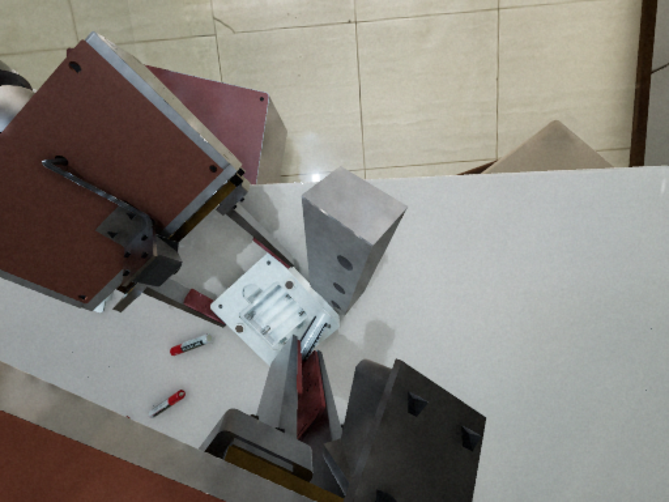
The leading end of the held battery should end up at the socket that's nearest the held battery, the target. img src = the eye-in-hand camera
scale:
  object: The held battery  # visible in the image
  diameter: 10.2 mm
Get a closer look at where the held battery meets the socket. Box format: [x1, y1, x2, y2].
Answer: [260, 240, 400, 380]
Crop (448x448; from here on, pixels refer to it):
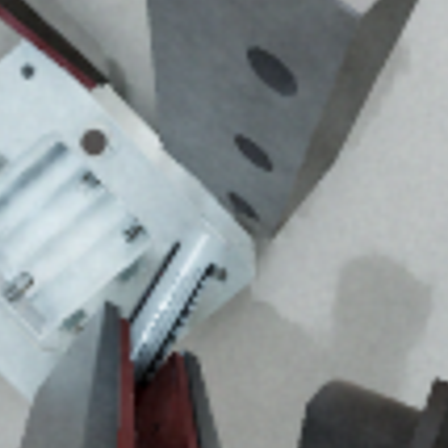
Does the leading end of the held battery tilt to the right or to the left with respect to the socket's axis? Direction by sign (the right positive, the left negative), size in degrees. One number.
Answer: -10
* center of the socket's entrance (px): (253, 153)
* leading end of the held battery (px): (209, 232)
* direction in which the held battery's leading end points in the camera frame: [0.52, -0.80, 0.31]
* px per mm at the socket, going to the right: 4.6
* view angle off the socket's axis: 71 degrees
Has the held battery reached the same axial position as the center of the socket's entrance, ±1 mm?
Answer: no
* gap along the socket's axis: 20.0 mm
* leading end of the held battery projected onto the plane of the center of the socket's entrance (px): (271, 160)
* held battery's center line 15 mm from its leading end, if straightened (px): (158, 291)
